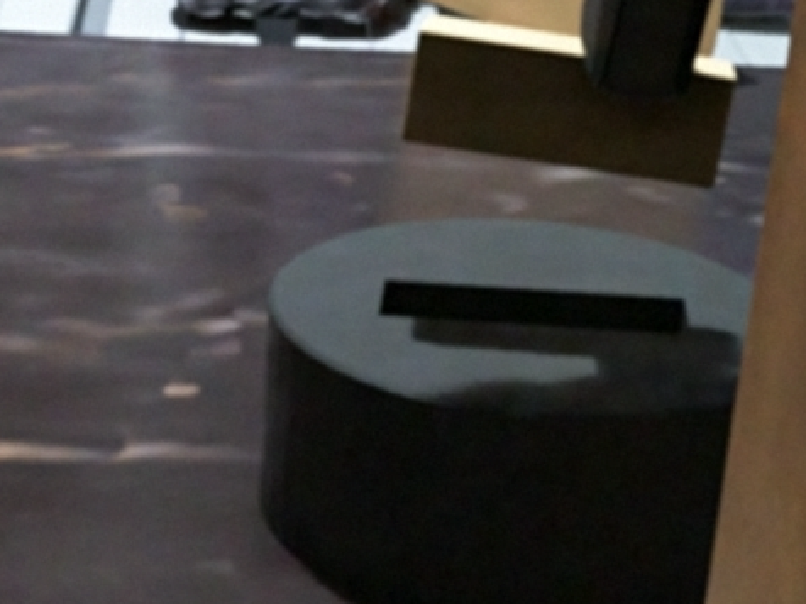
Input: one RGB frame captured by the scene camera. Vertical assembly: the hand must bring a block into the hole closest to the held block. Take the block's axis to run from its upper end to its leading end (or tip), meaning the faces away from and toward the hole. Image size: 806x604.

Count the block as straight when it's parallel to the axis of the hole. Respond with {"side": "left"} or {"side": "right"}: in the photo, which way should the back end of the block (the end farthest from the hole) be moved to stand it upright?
{"side": "left"}

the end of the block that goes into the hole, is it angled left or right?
left

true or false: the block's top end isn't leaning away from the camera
false

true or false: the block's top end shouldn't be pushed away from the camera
true

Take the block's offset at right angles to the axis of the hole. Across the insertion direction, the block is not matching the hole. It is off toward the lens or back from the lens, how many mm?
Toward the lens, 4 mm.

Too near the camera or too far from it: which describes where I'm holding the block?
Too near the camera.

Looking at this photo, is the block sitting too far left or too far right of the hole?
It's sitting too far right.

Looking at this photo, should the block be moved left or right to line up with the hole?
It should be moved left.

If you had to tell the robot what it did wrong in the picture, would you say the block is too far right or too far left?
I'd say it's too far right.
